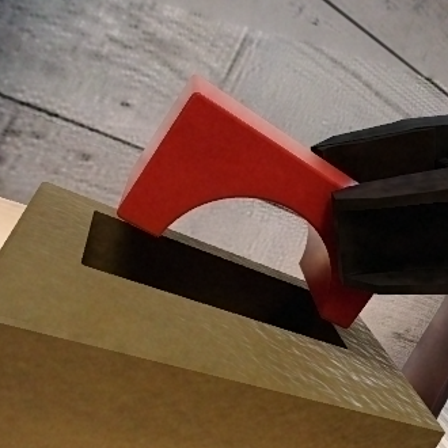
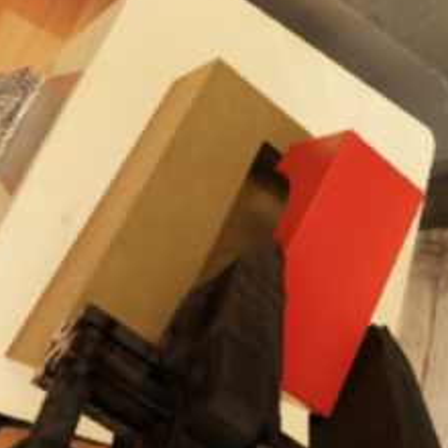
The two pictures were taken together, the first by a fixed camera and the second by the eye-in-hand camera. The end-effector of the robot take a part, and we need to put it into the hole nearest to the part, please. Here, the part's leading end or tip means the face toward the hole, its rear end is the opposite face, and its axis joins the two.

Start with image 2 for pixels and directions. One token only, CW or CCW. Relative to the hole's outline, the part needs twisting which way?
CCW
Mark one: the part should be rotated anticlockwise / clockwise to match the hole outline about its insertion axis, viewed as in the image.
anticlockwise
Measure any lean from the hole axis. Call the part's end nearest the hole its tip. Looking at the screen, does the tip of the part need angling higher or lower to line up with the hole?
Lower
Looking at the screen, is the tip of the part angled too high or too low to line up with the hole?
Too high
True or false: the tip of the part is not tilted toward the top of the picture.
False
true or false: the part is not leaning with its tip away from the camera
false
